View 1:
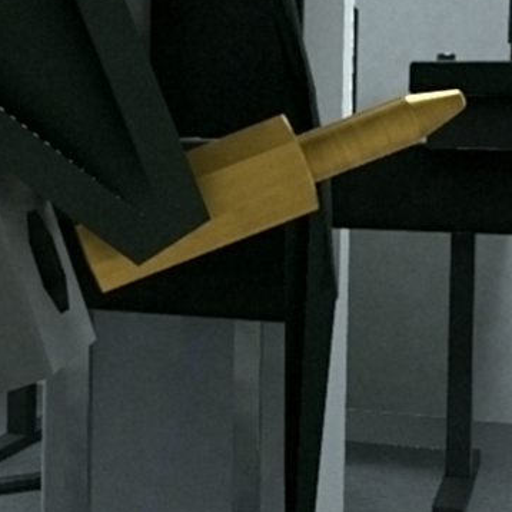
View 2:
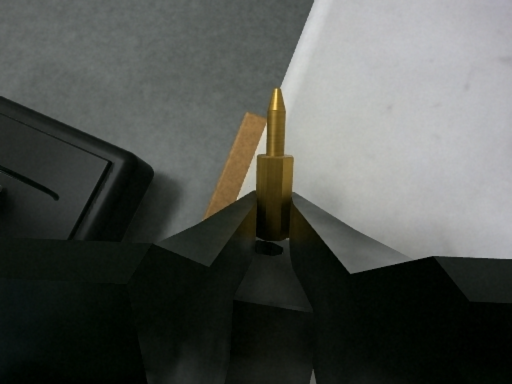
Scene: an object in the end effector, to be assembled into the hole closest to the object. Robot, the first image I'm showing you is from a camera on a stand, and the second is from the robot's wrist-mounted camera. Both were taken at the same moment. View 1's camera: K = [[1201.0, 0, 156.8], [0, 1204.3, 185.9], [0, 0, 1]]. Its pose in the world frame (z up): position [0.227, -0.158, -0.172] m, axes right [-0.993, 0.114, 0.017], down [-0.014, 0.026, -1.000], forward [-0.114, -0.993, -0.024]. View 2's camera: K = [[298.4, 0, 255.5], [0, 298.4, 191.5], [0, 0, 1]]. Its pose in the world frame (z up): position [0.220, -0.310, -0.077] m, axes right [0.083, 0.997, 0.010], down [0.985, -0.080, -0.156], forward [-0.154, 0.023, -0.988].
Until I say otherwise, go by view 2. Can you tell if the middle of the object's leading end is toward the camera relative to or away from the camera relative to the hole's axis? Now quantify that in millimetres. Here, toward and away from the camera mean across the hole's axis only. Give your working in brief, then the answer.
View 2: leading end at (272, 234), hole at (265, 247)
View 1: leading end at (84, 245), hole at (48, 260)
Let g be the gap along the axis, d the offset away from view 2's camera, and s the offset to the right in view 2
s ≈ 1.6 mm
In view 2 it looks 4.7 mm out along the axis: 0.93 g + 0.36 d = 4.7
In view 1 it looks -0.4 mm across the axis (down is positive): 1.0 d - 0.05 s = -0.4
Solving: g = 5.2 mm, d = -0.3 mm
=> 0.3 mm toward
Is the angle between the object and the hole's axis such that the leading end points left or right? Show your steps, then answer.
Leading end at (272, 234)
30 mm back along its center line: (275, 149)
If it were straight, that would be at (287, 150)
The difference has a component of 11.8 px left
At about 3.02 px/mm, that's 11.8 / 3.02 = 3.9 mm
Its rear end leans asin(3.9 / 30) = 7° that way, so its leading end points right
=> right
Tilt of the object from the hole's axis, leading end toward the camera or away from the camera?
away
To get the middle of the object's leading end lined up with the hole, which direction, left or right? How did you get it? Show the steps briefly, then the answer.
Leading end at (272, 234), hole at (265, 247)
Gap along the axis ≈ 5.2 mm
Pushed straight in, it lands at (270, 248)
Its miss has a component of 4.6 px right
Scale that way ≈ 2.81 px/mm
Offset = 4.6 / 2.81 = 1.6 mm
=> left
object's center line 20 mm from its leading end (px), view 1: (238, 185)
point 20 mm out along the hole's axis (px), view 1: (201, 208)
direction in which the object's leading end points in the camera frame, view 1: [-0.93, 0.36, 0.00]
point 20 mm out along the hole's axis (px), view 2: (274, 193)
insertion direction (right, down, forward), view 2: [-0.15, 0.97, 0.19]
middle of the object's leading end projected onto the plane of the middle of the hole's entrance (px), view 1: (44, 258)
